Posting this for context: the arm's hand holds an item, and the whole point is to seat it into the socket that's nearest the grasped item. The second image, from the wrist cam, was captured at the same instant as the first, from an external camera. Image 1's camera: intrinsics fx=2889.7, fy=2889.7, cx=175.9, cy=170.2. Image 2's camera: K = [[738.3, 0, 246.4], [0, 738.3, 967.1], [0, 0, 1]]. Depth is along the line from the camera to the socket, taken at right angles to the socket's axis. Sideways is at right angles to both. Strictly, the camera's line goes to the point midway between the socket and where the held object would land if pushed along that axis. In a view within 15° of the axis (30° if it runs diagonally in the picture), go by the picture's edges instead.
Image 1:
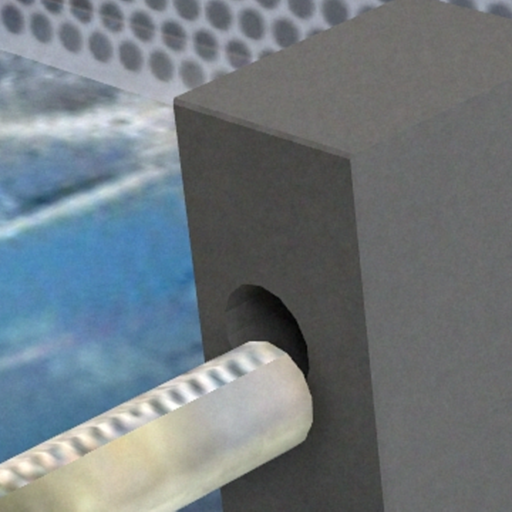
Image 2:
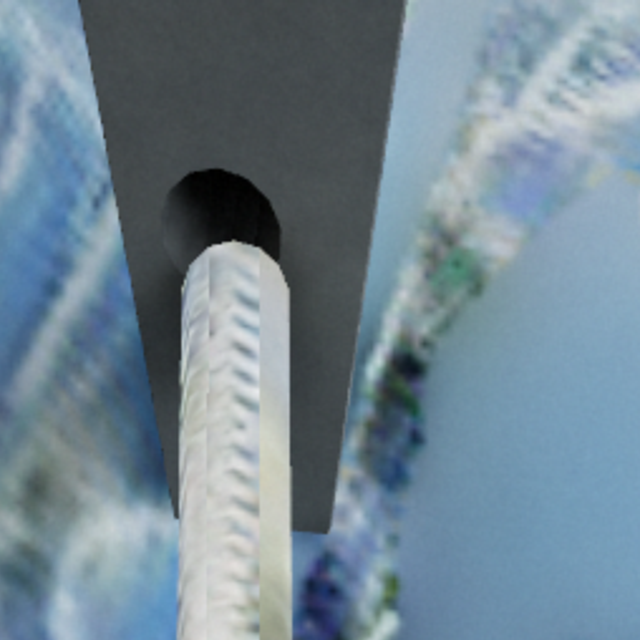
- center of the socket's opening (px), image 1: [266, 340]
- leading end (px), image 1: [270, 394]
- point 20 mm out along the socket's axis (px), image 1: [173, 389]
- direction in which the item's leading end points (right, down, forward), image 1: [0.66, -0.27, 0.70]
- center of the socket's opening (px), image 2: [221, 237]
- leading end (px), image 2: [235, 300]
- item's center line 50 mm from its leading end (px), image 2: [234, 572]
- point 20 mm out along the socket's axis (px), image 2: [206, 359]
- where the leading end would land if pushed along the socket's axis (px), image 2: [237, 287]
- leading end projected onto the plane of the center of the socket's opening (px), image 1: [281, 389]

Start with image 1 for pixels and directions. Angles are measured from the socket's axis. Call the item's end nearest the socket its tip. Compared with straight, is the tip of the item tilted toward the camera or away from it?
The tip is tilted 9° away from the camera.

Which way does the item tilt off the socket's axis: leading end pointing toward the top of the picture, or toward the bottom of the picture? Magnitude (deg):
down, 1 degree
